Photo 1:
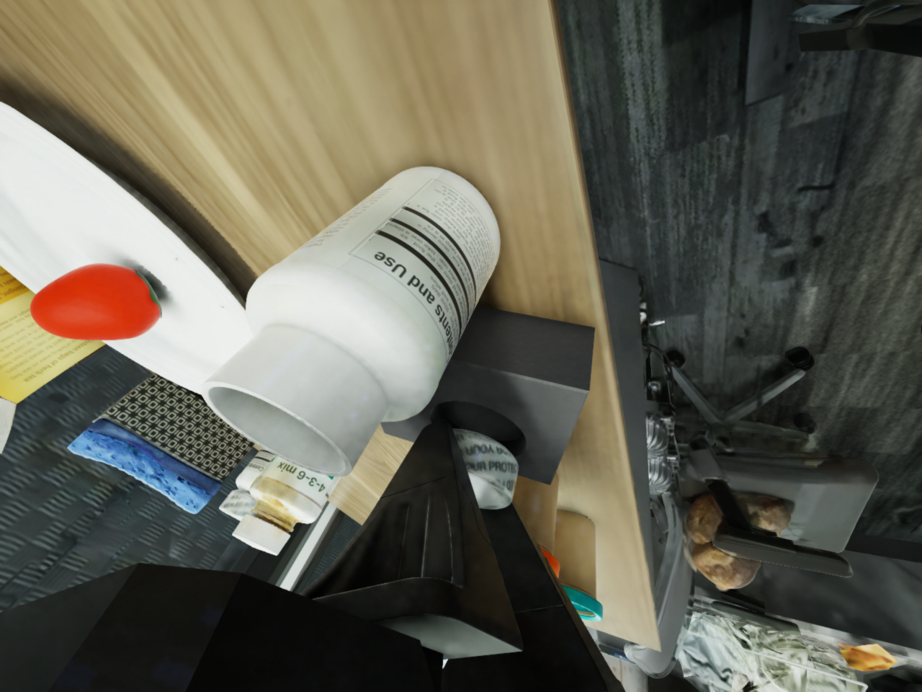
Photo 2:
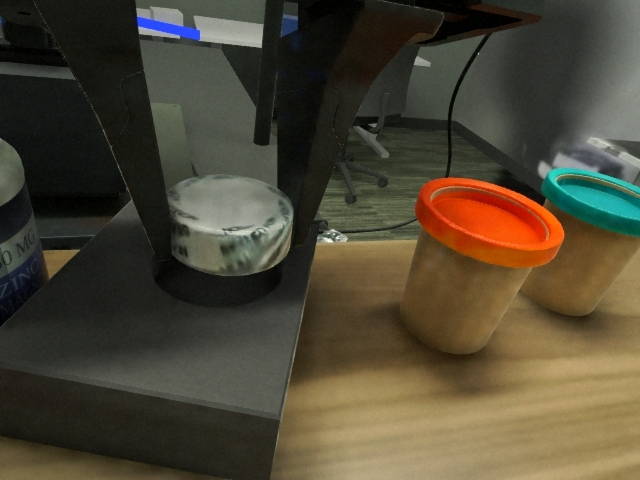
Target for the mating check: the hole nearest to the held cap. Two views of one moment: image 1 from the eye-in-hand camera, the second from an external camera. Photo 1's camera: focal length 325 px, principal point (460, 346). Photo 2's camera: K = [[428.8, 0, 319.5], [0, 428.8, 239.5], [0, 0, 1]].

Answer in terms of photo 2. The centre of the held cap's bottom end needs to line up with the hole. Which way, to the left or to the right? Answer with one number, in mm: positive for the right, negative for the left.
-2.8

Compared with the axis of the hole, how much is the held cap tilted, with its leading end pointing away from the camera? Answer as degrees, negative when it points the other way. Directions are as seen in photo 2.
-2
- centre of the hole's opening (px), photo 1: (476, 432)
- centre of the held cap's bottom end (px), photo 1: (472, 451)
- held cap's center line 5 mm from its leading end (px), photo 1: (469, 462)
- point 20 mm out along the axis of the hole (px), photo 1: (461, 476)
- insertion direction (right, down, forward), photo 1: [0.33, -0.69, 0.65]
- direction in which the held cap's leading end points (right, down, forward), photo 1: [0.29, -0.70, 0.65]
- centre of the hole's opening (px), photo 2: (220, 262)
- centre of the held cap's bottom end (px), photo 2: (229, 243)
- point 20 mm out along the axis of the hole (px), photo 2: (221, 210)
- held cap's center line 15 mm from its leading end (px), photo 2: (231, 203)
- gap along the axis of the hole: 7.6 mm
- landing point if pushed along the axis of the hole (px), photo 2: (228, 262)
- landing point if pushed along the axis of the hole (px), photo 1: (478, 435)
